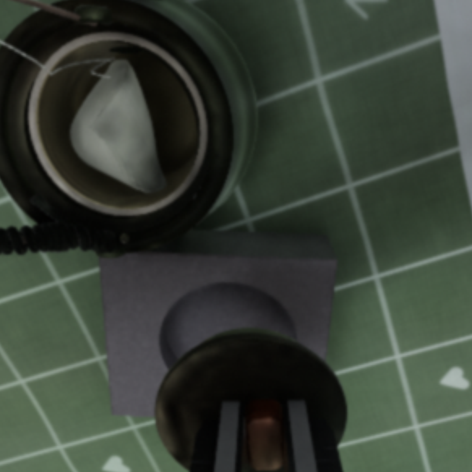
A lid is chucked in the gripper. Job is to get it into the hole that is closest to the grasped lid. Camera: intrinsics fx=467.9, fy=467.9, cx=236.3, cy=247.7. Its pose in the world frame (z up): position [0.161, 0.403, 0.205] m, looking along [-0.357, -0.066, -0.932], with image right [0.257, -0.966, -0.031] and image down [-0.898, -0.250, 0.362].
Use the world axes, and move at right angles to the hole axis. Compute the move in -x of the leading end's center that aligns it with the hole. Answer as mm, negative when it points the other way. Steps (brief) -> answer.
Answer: Move right ≈ -9.2 mm, along [0.22, -0.98, 0.00]
Move away from the camera ≈ 12.9 mm, along [-0.98, -0.22, 0.00]
x: -9.2 × 0.22 + 12.9 × -0.98 = -14.7 mm
Answer: 14.7
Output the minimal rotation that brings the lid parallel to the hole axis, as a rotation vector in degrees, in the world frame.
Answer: [-1, 1, 0]
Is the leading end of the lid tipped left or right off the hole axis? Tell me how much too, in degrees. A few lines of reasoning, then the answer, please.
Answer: Leading end at (250, 389)
20 mm back along its center line: (250, 434)
If it were straight, that would be at (249, 433)
The difference has a component of 0.9 px right
At about 3.4 px/mm, that's 0.9 / 3.4 = 0.3 mm
Its rear end leans asin(0.3 / 20) = 1° that way, so its leading end points left
Answer: 1° left
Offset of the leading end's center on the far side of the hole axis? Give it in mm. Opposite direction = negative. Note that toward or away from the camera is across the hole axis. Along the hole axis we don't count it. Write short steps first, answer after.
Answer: Leading end at (250, 389), hole at (228, 344)
Gap along the axis ≈ 46.3 mm
Pushed straight in, it lands at (250, 320)
Its miss has a component of 25.9 px toward the camera
Scale that way ≈ 2.01 px/mm
Offset = 25.9 / 2.01 = 12.9 mm
Answer: -12.9
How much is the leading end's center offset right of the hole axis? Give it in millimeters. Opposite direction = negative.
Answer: 9.2
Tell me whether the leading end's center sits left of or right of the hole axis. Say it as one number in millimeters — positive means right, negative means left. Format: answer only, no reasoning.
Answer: 9.2
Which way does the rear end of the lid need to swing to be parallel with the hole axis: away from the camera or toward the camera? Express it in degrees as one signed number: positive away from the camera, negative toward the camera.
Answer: -1
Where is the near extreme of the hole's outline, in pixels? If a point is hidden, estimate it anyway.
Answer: (230, 282)
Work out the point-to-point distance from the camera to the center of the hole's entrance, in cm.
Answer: 20.9 cm
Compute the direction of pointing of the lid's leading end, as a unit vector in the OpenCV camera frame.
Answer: [0.02, -0.38, 0.92]
